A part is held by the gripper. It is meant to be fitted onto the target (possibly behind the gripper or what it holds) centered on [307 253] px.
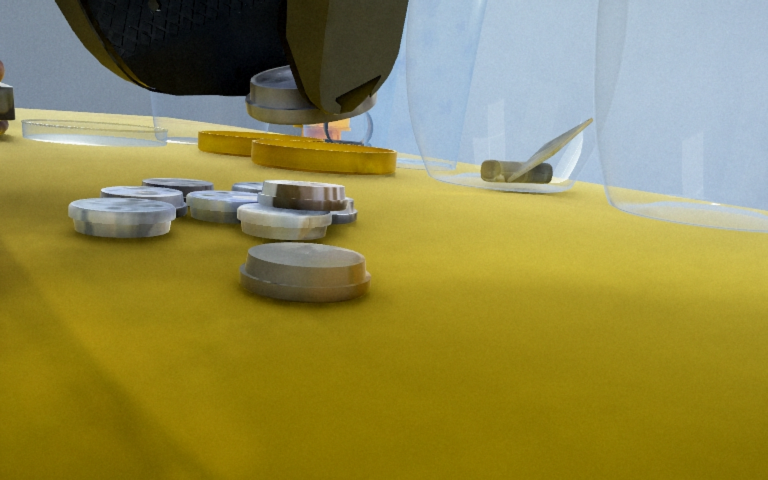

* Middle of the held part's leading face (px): [312, 107]
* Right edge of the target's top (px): [366, 256]
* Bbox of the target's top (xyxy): [247, 242, 365, 266]
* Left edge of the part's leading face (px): [247, 112]
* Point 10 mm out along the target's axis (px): [310, 203]
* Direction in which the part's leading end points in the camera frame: [0.06, 0.90, 0.42]
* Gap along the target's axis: 28.4 mm
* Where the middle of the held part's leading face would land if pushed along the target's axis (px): [304, 246]
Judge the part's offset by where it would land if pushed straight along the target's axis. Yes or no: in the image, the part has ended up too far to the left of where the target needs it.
Yes
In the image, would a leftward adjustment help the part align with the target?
No
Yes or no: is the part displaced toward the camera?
No
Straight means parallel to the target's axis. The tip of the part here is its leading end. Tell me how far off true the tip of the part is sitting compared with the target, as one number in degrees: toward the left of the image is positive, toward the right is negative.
-9°
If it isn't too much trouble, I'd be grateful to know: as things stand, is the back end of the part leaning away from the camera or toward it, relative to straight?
Toward
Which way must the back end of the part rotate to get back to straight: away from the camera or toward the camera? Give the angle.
Away from the camera, 15°
